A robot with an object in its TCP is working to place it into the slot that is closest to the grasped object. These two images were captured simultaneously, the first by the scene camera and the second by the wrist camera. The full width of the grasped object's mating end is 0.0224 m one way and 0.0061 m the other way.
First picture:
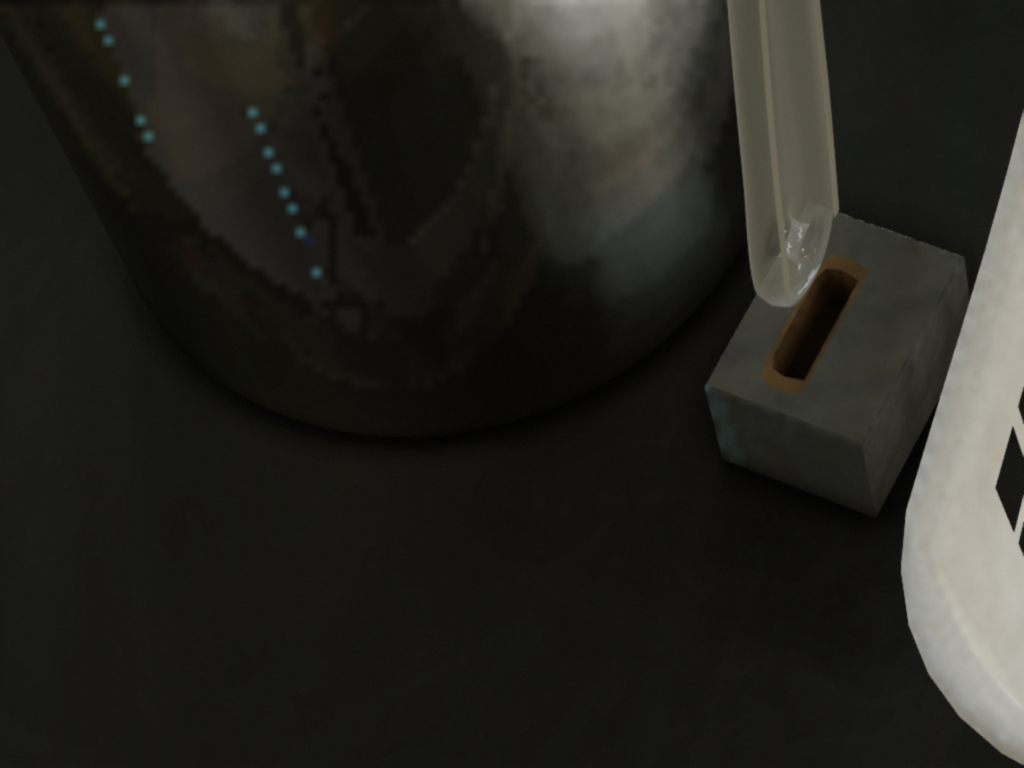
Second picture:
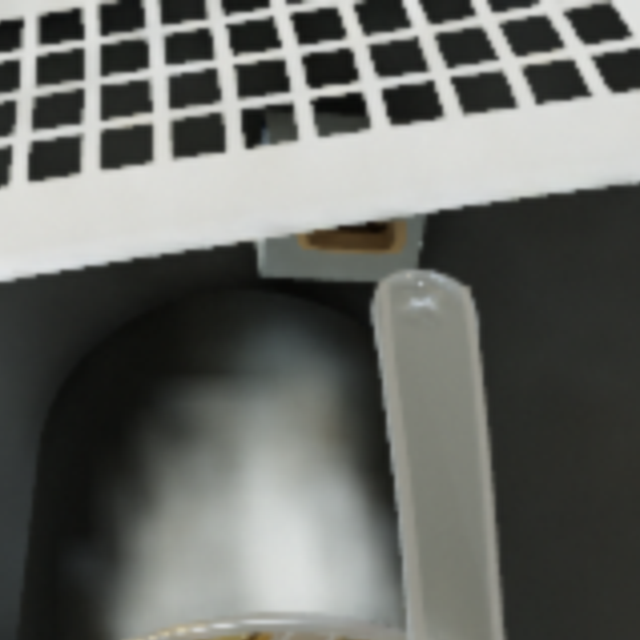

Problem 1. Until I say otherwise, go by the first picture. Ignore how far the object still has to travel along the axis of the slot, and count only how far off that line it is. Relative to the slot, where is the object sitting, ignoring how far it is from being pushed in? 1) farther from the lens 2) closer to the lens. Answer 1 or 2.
2

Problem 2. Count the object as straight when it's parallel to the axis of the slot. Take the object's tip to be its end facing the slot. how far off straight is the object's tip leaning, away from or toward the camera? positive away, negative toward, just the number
-4°

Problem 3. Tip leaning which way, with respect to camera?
Toward the camera.

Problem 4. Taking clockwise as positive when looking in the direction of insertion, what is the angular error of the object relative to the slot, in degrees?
-2°

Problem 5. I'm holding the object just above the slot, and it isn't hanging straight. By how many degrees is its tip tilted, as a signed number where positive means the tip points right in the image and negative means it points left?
-4°

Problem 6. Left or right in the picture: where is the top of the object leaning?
Right
